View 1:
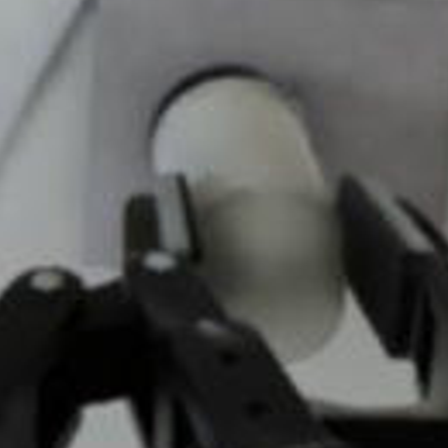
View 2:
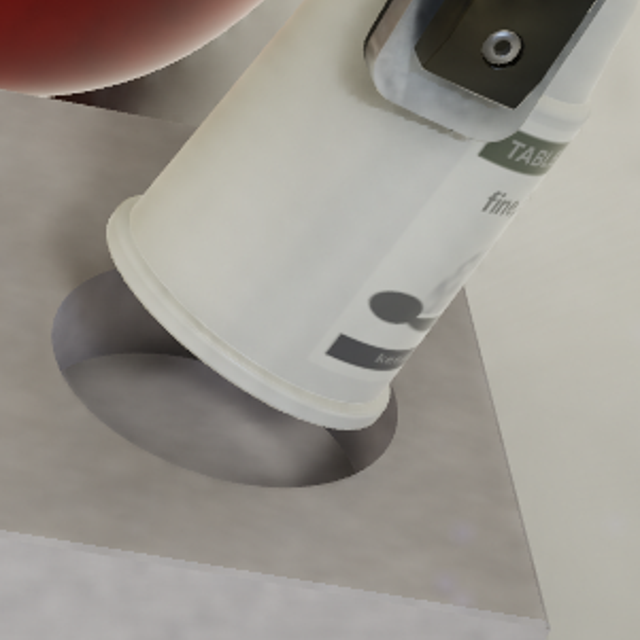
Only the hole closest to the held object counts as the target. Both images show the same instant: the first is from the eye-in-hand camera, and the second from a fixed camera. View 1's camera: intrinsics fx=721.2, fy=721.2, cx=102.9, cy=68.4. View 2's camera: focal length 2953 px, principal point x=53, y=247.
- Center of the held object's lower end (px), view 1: x=230, y=149
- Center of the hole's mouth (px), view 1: x=229, y=146
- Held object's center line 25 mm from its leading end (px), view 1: x=244, y=195
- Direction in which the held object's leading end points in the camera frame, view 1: [0.02, -0.37, 0.93]
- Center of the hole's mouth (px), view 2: x=225, y=370
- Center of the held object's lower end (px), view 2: x=242, y=318
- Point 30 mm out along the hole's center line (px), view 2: x=286, y=194
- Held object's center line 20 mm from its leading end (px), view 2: x=328, y=207
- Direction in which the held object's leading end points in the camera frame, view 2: [-0.55, 0.75, 0.36]
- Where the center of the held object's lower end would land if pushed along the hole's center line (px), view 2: x=224, y=371
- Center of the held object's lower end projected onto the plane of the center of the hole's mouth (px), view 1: x=228, y=145
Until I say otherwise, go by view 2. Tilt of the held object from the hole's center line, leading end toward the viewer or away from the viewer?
Toward
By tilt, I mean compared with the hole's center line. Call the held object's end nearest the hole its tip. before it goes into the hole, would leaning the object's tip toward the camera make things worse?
yes
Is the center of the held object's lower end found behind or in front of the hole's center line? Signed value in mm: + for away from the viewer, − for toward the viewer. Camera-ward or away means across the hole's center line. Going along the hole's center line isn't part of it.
-0.4
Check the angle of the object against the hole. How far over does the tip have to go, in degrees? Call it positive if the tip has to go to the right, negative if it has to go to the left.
+17°
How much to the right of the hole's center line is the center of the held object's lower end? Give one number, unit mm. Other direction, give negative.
-0.1
